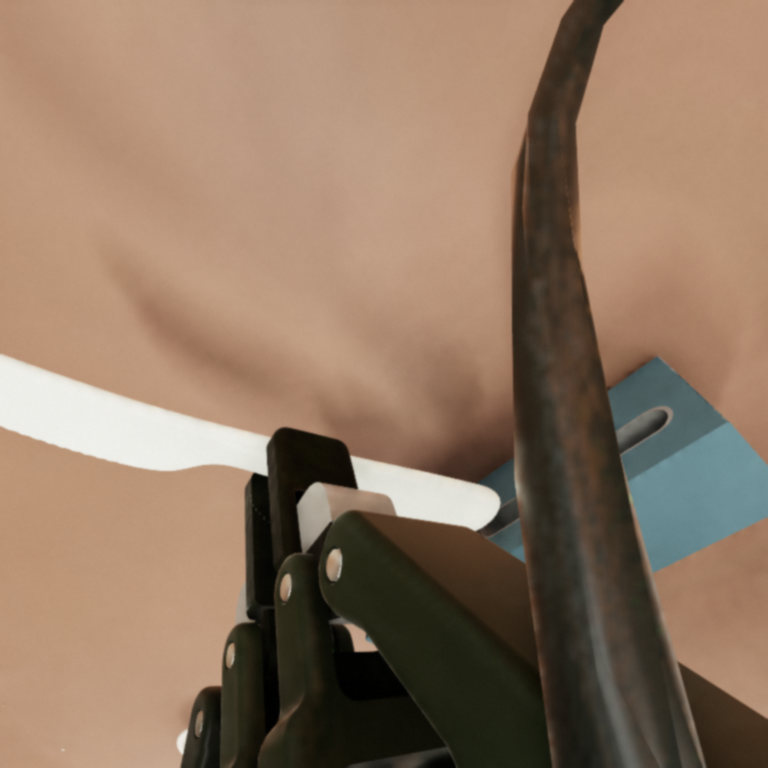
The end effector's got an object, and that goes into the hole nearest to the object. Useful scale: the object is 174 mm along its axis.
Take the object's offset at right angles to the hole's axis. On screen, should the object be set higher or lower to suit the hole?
higher
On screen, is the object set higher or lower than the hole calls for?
lower
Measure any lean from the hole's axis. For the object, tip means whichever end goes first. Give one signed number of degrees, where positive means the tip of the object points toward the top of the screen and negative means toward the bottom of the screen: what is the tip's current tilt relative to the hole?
16
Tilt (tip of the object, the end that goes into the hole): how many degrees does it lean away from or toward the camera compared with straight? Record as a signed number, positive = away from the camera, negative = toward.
8°
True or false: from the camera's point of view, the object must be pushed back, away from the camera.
True
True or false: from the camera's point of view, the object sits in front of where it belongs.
True
